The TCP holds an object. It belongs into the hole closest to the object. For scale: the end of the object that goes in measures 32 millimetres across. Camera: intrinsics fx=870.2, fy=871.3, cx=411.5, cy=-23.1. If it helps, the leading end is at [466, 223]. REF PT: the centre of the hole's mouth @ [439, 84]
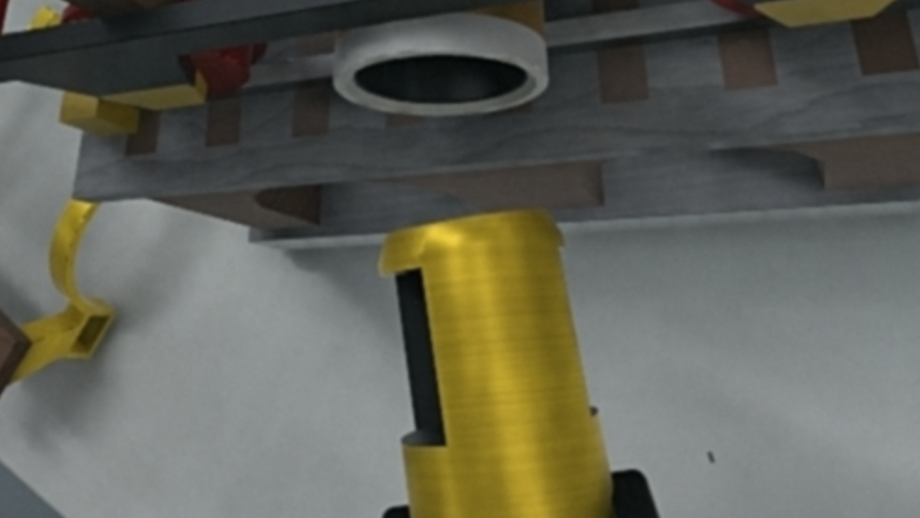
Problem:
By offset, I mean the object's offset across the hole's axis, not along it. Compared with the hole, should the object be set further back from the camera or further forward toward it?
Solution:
Further back

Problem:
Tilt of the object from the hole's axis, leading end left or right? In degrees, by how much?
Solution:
8° left

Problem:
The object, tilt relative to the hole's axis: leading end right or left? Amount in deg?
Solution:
8° left

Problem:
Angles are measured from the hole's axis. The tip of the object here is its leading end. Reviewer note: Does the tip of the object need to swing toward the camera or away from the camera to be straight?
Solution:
The tip needs to swing 4° away from the camera.

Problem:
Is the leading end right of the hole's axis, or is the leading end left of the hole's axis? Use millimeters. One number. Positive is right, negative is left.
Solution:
4.2
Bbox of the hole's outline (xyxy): [348, 55, 531, 109]
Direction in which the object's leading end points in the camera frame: [-0.15, -0.93, 0.34]
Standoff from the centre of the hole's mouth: 26.6 mm
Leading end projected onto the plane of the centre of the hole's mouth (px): [462, 76]
